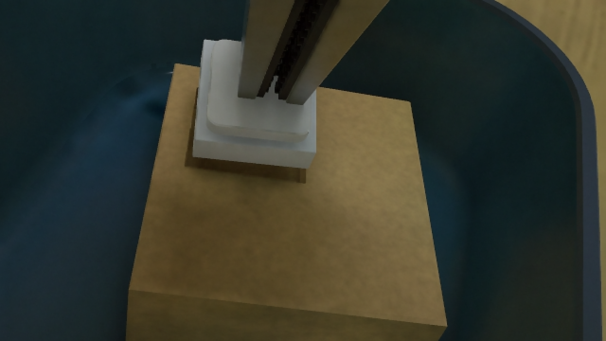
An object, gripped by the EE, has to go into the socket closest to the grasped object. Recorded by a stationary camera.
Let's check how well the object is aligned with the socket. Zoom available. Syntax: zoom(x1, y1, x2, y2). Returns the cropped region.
zoom(130, 30, 340, 240)
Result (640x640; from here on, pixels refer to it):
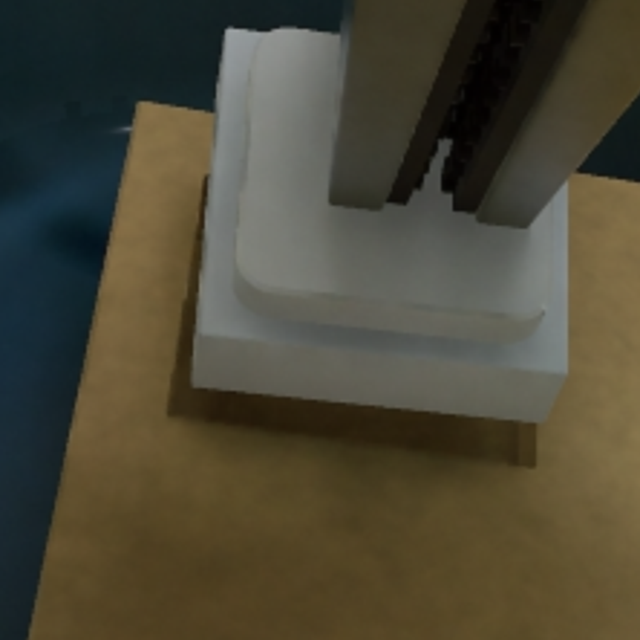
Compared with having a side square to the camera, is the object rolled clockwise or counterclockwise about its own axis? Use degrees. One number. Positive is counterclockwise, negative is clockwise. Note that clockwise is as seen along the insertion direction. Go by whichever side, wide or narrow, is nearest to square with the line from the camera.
11.4
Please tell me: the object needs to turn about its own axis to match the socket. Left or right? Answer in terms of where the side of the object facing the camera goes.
left
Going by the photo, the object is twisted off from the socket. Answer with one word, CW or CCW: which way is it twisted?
CCW
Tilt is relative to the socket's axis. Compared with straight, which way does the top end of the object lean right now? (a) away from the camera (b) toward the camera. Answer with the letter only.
b
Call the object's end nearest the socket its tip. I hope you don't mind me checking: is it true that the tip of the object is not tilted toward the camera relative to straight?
Yes
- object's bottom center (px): (377, 253)
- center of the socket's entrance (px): (362, 314)
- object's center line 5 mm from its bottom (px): (385, 224)
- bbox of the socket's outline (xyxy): [164, 173, 536, 469]
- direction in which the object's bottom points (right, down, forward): [-0.21, 0.44, 0.87]
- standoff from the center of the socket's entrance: 7.8 mm
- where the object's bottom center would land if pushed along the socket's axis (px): (364, 315)
